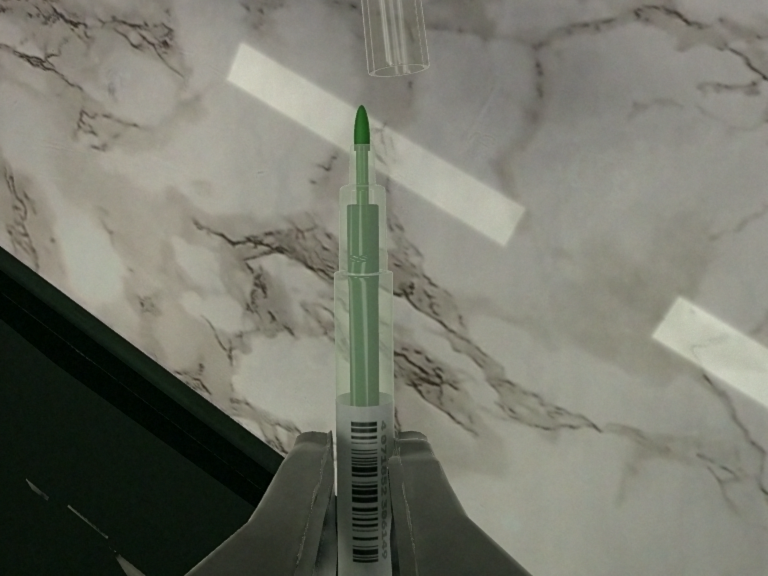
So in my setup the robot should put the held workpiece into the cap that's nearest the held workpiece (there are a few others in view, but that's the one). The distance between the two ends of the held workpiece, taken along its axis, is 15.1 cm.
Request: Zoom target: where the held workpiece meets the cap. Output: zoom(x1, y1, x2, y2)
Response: zoom(220, 20, 520, 320)
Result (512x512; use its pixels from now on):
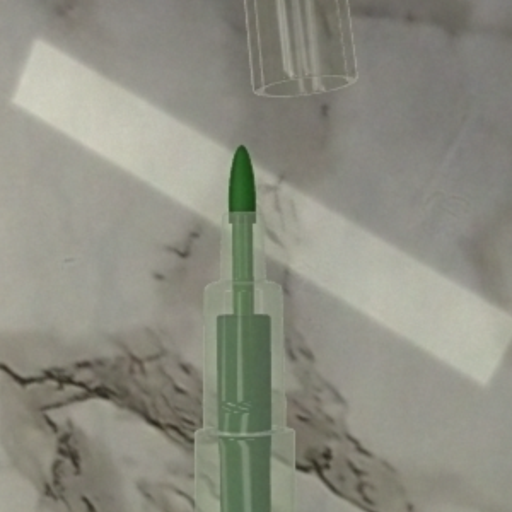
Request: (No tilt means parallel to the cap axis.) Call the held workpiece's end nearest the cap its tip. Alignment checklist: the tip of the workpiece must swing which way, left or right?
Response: left
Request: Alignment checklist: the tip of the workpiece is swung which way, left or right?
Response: right
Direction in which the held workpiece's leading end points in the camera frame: [-0.01, -0.99, -0.14]
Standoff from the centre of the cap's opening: 6.2 mm
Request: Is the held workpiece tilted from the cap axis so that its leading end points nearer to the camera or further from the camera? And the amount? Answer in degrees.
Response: 4 deg nearer
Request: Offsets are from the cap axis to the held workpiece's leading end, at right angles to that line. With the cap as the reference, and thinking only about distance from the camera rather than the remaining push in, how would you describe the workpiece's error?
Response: Closer to the camera than the target
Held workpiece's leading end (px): [241, 144]
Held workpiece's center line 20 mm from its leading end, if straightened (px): [267, 357]
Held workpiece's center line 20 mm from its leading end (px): [244, 358]
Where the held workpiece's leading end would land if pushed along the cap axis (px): [233, 77]
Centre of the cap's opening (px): [305, 85]
